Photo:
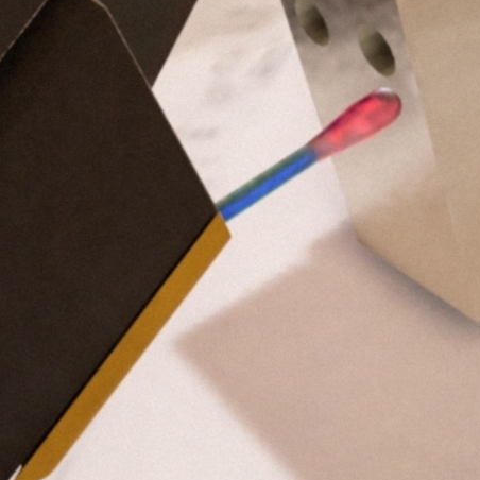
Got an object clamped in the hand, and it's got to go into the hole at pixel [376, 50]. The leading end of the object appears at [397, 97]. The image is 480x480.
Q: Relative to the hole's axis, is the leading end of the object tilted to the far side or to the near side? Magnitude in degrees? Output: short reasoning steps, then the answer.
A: If it were straight, the object would be seen about 64° from end-on
It's seen about 63° from end-on
Its back end leans 64 - 63 = 1° to the near side, so its leading end points to the far side
Answer: Far side, 1 degree

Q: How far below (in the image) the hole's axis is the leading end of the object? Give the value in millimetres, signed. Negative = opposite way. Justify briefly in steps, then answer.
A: Leading end at [397, 97], hole at [376, 50]
Gap along the axis ≈ 2.1 mm
Pushed straight in, it lands at [407, 91]
Its miss has a component of 50.9 px toward the bottom of the picture
Scale that way ≈ 6.13 px/mm
Offset = 50.9 / 6.13 = 8.3 mm
Answer: 8.3

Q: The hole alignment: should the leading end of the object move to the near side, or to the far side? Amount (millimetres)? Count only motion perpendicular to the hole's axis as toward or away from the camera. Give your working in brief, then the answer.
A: Leading end at [397, 97], hole at [376, 50]
Gap along the axis ≈ 2.1 mm
Pushed straight in, it lands at [407, 91]
Its miss has a component of 4.7 px to the near side
Scale that way ≈ 2.77 px/mm
Offset = 4.7 / 2.77 = 1.7 mm
Answer: Far side, 1.7 mm

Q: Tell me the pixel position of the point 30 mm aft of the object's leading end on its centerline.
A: [246, 196]

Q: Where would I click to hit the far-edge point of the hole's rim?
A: [365, 58]

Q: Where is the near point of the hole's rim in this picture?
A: [387, 42]

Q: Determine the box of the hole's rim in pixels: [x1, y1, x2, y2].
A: [357, 23, 395, 76]

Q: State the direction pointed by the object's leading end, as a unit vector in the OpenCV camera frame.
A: [0.74, -0.49, 0.47]

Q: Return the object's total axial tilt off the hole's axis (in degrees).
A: 0 degrees
